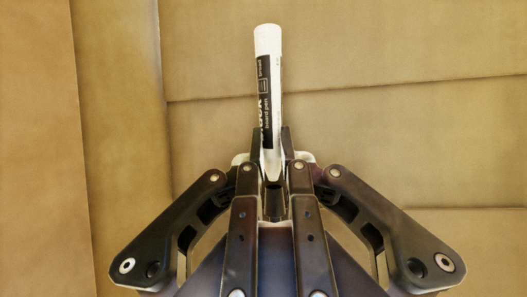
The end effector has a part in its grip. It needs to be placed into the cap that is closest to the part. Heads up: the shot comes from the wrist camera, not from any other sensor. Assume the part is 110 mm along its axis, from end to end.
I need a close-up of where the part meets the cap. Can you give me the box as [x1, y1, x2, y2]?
[240, 110, 340, 210]
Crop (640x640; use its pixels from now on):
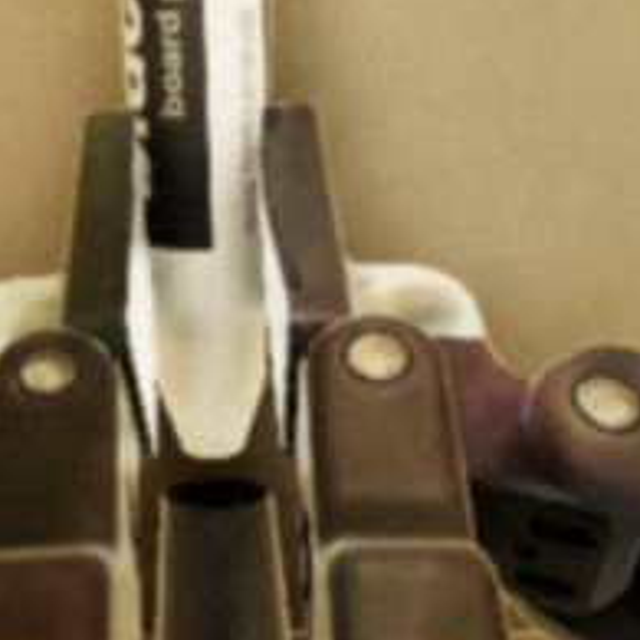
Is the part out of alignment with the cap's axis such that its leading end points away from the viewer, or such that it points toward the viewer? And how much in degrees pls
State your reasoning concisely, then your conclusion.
If it were straight, the part would be seen about 77° from end-on
It's seen about 65° from end-on
Its tail end leans 77 - 65 = 12° toward the viewer, so its leading end points away from the viewer
So: away, 12°
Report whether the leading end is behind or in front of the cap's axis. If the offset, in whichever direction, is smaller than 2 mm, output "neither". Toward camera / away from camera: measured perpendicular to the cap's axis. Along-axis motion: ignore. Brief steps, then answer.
Leading end at [213, 444], cap at [216, 494]
Gap along the axis ≈ 7.6 mm
Pushed straight in, it lands at [215, 502]
Its miss has a component of 7.5 px toward the viewer
Scale that way ≈ 2.06 px/mm
Offset = 7.5 / 2.06 = 3.6 mm
So: in front
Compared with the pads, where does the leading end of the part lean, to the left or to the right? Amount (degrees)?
left, 1°
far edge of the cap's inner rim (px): [216, 481]
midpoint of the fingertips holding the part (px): [201, 167]
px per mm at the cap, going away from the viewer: 2.0
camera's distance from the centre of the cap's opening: 15.0 cm
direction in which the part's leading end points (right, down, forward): [0.05, 0.97, 0.25]
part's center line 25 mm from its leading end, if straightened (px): [205, 254]
